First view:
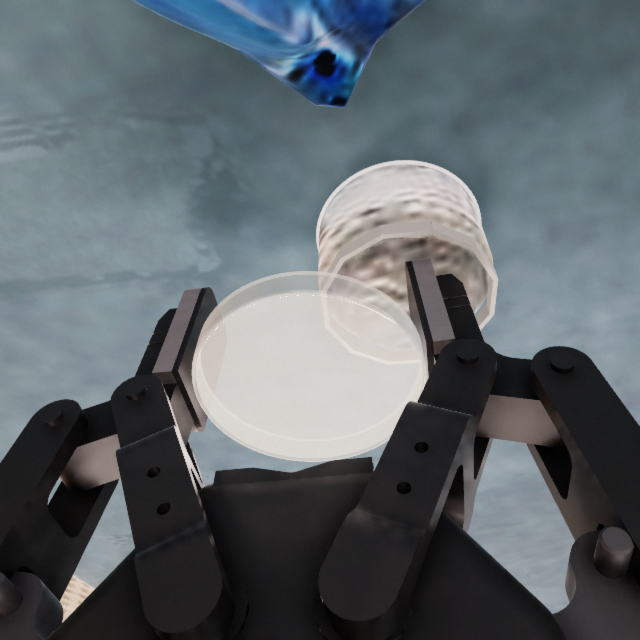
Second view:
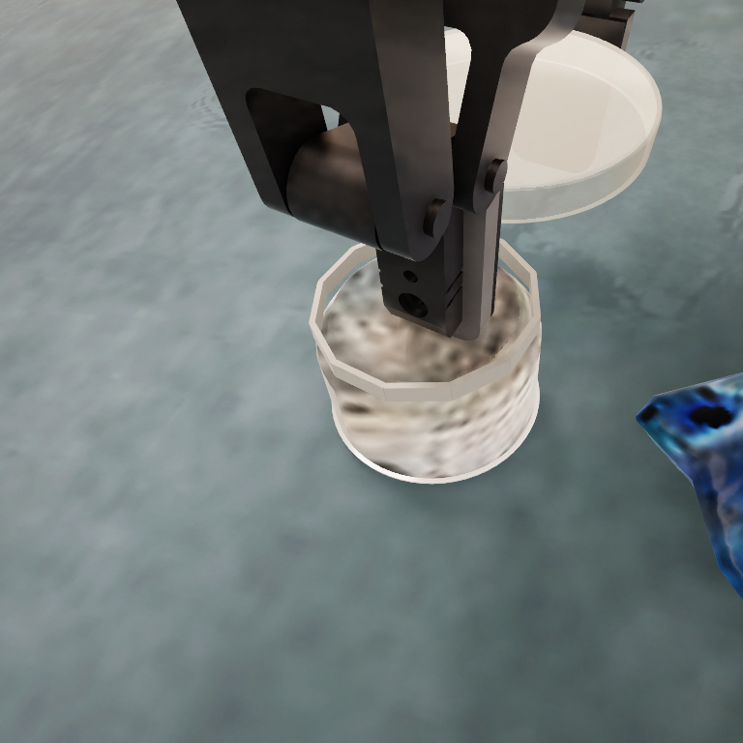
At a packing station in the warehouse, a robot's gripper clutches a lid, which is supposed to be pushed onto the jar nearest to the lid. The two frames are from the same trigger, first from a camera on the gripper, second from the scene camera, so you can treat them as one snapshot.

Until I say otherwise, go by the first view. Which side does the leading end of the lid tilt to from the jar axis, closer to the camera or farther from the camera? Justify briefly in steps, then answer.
Leading end at [309, 366]
10 mm back along its center line: [308, 393]
If it were straight, that would be at [309, 395]
The difference has a component of 2.3 px closer to the camera
At about 2.67 px/mm, that's 2.3 / 2.67 = 0.9 mm
Its back end leans asin(0.9 / 10) = 5° that way, so its leading end points farther from the camera
Answer: farther

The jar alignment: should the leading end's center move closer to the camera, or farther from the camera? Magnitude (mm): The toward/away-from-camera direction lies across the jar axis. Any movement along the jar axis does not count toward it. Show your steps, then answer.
The first view: leading end at [309, 366], jar at [408, 303]
The second view: leading end at [503, 128], jar at [422, 297]
Let g be the gap along the axis, d the offset away from the first view's camera, and s the offset to the right in the first view
s ≈ -28.2 mm
In the first view it looks 12.0 mm out along the axis: 0.66 g + 0.74 d + 0.09 s = 12.0
In the second view it looks 20.6 mm across the axis (right is positive): -0.79 d - 0.62 s = 20.6
Solving: g = 26.4 mm, d = -3.9 mm
Answer: farther, 3.9 mm

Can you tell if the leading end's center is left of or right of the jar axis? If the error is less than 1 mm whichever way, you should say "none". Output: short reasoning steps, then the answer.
Leading end at [309, 366], jar at [408, 303]
Gap along the axis ≈ 26.6 mm
Pushed straight on, it lands at [311, 299]
Its miss has a component of 96.3 px left
Scale that way ≈ 3.41 px/mm
Offset = 96.3 / 3.41 = 28.2 mm
Answer: left
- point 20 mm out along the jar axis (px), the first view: [416, 352]
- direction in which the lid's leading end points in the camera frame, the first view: [0.02, -0.61, 0.79]
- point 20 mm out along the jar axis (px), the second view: [414, 226]
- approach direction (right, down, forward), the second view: [0.14, 0.62, 0.77]
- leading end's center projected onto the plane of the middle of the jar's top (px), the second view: [501, 229]
